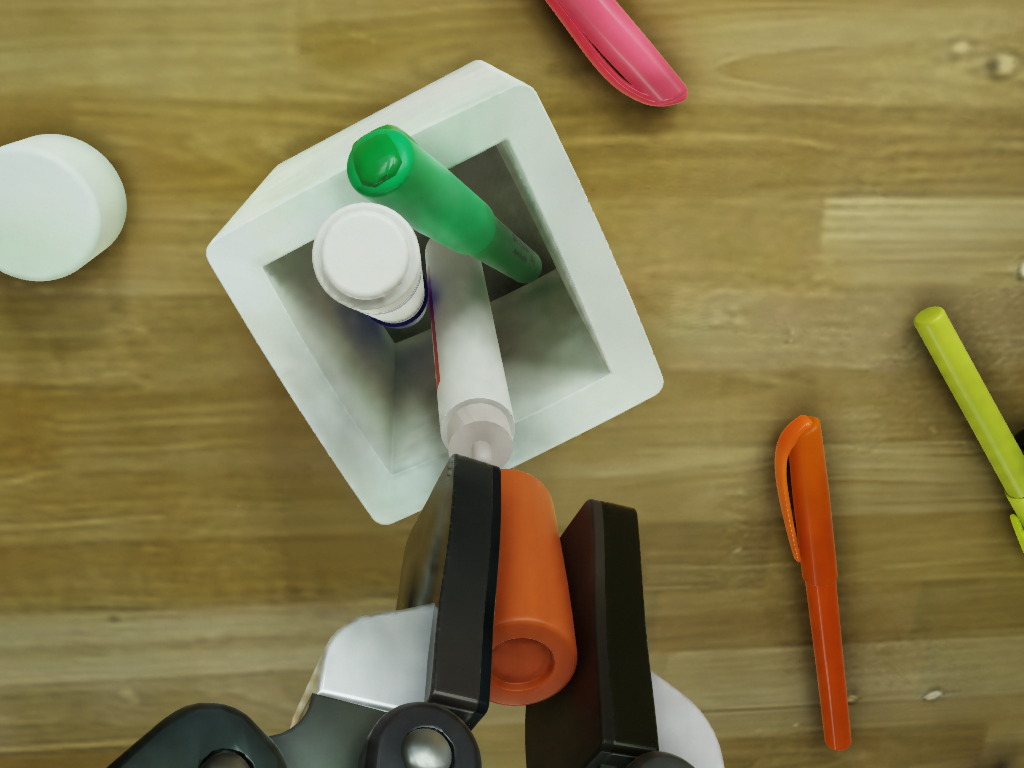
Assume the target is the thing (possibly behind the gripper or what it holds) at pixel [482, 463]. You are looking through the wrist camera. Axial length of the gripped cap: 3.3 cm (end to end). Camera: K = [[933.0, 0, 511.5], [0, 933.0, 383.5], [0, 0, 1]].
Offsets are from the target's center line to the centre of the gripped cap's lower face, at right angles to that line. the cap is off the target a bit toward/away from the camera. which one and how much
toward, 3 mm

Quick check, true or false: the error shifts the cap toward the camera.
True

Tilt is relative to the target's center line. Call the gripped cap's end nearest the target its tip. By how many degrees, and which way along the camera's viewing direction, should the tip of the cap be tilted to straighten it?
6° away from the camera

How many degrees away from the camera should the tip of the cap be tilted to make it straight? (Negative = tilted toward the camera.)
6°

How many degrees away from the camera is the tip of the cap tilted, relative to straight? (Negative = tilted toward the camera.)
-6°

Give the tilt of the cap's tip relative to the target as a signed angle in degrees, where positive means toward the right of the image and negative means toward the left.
+2°

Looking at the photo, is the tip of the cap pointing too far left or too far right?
It's pointing too far right.

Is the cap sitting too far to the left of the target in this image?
No

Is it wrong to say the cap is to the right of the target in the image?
No

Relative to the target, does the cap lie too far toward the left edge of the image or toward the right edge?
It lies too far toward the right edge.
